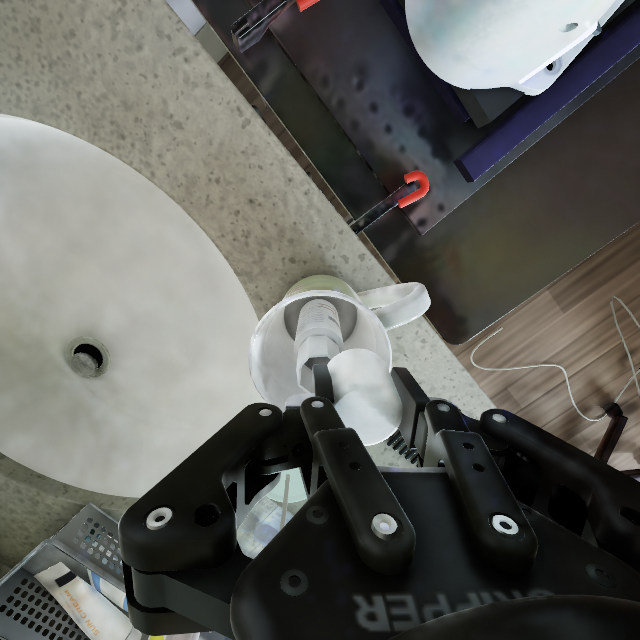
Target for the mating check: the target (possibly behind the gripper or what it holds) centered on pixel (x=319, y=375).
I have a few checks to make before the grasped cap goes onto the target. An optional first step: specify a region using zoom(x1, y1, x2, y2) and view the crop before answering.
zoom(250, 260, 450, 460)
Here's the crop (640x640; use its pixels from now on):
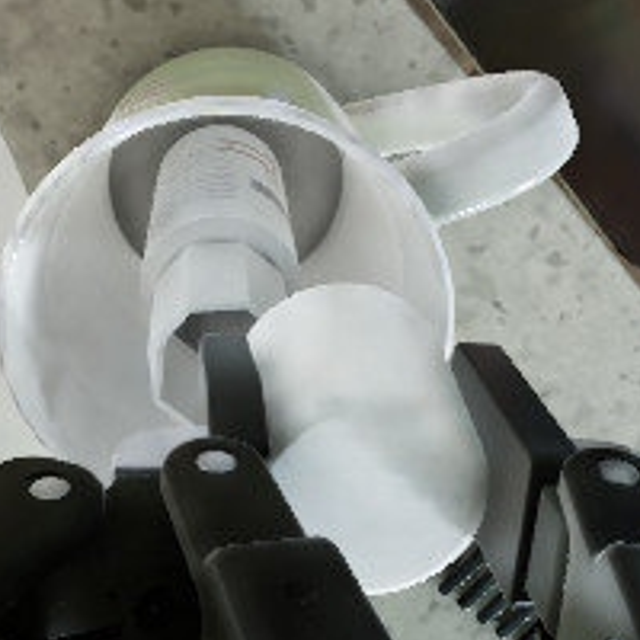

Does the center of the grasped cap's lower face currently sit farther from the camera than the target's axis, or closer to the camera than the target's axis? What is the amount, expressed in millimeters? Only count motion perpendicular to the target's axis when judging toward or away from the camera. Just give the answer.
closer, 7.8 mm

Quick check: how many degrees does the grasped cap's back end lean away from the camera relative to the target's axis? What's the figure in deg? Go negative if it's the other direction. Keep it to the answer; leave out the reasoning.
+3

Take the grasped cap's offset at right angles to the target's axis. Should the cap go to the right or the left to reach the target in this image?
The left

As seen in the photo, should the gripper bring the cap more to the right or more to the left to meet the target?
It should bring it more to the left.

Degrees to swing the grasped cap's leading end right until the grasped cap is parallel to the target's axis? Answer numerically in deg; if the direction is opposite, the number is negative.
+1
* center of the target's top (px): (223,369)
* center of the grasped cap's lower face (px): (337,374)
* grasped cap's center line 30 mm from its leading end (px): (367,482)
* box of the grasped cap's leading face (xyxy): [233, 279, 441, 463]
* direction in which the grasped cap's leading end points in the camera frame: [-0.04, -0.34, 0.94]
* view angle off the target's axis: 26 deg
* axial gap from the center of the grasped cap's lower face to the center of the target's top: 22.7 mm
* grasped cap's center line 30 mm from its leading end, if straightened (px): (362,473)
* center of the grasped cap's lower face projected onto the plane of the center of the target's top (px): (323,317)
